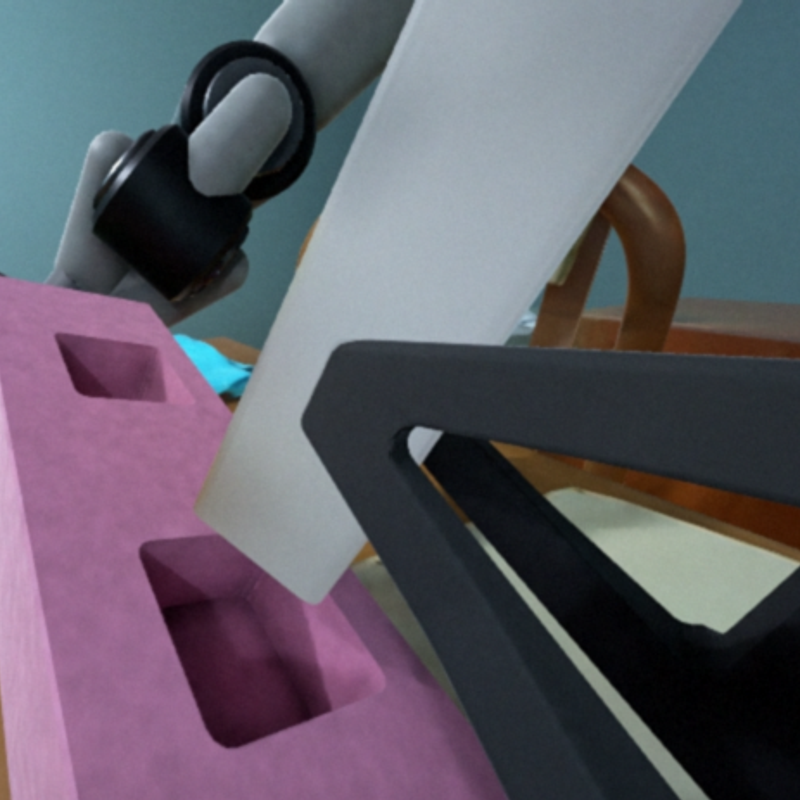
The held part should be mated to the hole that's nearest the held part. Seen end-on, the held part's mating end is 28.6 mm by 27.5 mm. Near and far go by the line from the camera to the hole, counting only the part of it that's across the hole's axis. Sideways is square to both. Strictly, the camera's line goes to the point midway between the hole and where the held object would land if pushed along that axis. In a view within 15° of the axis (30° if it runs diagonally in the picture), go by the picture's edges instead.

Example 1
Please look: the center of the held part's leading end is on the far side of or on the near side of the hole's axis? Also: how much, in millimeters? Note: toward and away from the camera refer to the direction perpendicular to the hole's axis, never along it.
far side, 18.1 mm
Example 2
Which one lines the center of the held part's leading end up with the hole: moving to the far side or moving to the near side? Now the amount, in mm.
near side, 18.1 mm
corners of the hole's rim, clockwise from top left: (133, 542), (281, 525), (392, 686), (218, 762)
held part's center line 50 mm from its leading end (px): (415, 284)
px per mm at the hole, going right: 6.3
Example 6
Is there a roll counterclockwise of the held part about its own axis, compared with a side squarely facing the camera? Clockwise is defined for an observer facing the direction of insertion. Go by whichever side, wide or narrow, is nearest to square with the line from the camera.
no
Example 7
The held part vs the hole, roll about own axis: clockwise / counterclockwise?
counterclockwise
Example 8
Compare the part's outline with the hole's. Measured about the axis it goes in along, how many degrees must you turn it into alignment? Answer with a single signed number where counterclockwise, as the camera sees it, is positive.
-27 degrees
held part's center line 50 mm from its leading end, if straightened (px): (424, 288)
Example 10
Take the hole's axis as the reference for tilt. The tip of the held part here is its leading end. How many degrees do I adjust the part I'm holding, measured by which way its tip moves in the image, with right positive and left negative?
-2°
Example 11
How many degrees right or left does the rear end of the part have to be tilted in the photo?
2° right.
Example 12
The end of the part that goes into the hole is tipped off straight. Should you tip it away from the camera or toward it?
away
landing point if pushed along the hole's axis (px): (274, 539)
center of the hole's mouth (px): (258, 611)
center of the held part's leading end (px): (282, 527)
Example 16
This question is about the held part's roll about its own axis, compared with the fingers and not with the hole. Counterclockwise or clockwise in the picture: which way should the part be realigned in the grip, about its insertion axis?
clockwise
